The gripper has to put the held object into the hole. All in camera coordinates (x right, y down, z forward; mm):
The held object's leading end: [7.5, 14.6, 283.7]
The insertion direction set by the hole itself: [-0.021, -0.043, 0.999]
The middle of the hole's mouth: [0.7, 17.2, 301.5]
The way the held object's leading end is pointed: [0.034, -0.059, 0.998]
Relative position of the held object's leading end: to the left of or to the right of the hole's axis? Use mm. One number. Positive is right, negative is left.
6.5
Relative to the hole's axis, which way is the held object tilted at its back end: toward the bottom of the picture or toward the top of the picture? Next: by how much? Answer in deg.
Down, 1°
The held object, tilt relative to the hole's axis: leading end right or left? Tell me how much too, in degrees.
Right, 3°
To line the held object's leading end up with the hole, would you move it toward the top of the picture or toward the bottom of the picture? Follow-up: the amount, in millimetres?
Down, 3.4 mm
